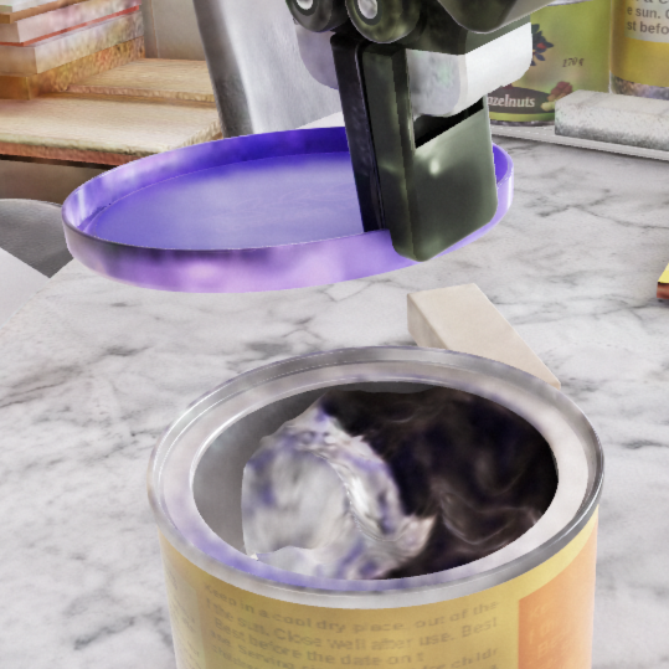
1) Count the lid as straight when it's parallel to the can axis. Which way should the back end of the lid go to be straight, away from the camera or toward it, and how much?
Toward the camera, 5 degrees.
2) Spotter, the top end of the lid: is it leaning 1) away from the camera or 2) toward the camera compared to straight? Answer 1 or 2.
1
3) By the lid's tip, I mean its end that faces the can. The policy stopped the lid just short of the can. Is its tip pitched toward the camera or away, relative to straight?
Its tip is pitched toward the camera.
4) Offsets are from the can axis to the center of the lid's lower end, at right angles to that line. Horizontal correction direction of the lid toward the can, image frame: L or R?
R
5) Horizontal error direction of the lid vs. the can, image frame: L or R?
L
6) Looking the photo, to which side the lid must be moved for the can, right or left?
Right
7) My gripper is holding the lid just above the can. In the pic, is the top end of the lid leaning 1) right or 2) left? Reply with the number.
2
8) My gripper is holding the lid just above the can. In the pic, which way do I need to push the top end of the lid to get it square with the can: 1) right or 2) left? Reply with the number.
1
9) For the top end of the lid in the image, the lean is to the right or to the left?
left
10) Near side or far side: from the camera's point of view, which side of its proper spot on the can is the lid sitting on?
Far side
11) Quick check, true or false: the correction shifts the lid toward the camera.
True
